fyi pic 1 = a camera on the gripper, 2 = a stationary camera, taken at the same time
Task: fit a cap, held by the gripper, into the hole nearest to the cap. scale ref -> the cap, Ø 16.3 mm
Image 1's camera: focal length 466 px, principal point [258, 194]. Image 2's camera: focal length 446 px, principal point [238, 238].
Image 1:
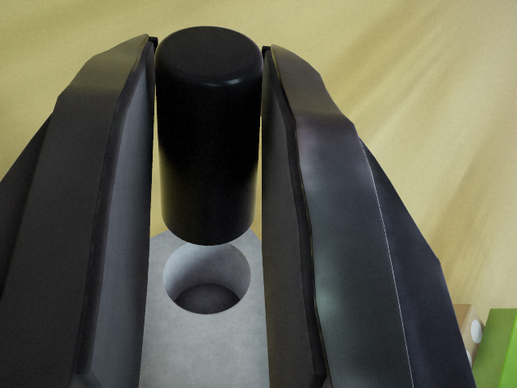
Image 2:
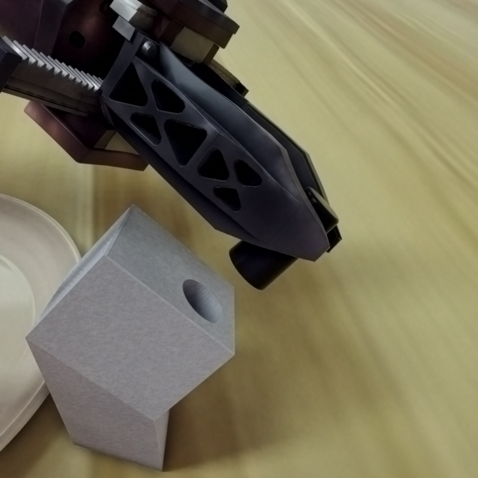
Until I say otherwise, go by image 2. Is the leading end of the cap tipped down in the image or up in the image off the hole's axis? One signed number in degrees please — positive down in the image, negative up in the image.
-1
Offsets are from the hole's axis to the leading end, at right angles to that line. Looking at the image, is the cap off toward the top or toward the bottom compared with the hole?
It's off toward the bottom of the image.
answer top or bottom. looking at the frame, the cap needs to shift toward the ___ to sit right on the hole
top
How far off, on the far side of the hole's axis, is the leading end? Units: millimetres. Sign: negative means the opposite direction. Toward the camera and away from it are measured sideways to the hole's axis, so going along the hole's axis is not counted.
-0.6
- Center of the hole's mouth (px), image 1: [207, 274]
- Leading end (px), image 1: [208, 208]
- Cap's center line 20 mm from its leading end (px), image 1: [209, 116]
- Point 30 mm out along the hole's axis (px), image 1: [207, 169]
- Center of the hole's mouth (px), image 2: [203, 300]
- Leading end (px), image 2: [247, 269]
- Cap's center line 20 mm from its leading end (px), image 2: [296, 227]
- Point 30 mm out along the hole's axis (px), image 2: [271, 239]
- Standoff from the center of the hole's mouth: 18.3 mm
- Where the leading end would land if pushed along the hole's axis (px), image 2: [206, 305]
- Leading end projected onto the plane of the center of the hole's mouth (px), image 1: [208, 265]
